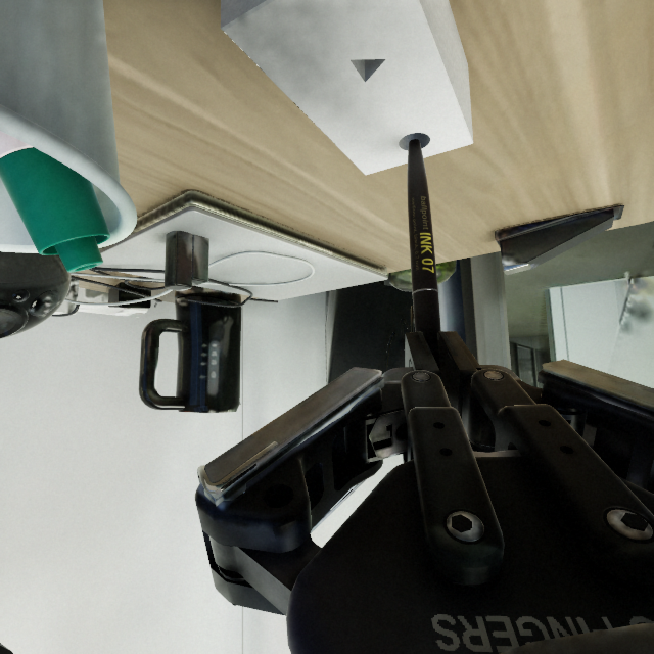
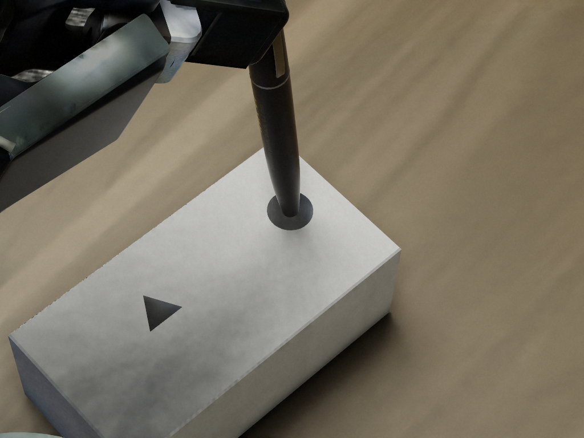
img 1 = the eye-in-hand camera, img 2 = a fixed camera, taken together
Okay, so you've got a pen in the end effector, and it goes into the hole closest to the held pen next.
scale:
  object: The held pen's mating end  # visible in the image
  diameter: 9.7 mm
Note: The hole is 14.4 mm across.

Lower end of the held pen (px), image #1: [414, 142]
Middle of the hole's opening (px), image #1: [414, 142]
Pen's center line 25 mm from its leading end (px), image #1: [417, 190]
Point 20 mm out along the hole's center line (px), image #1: [416, 182]
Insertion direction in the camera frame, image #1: [-0.02, -0.99, 0.13]
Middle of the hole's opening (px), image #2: [290, 210]
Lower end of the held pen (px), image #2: [290, 210]
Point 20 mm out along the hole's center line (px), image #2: [292, 175]
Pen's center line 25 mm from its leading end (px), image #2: [284, 167]
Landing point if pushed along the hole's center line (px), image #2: [290, 210]
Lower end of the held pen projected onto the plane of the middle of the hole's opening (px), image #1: [414, 142]
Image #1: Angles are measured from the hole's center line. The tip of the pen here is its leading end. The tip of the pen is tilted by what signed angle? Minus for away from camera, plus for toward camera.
-6.4°
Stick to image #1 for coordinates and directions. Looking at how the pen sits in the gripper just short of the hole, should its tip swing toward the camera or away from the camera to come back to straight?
Its tip should swing 6.4° toward the camera.
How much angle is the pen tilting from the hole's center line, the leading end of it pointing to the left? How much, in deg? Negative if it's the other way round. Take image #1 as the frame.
1.1
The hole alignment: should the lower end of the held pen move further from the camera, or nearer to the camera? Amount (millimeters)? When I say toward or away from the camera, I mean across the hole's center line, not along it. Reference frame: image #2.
0.0 mm
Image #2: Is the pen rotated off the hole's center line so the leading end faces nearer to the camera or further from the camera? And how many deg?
Further, 2.2°
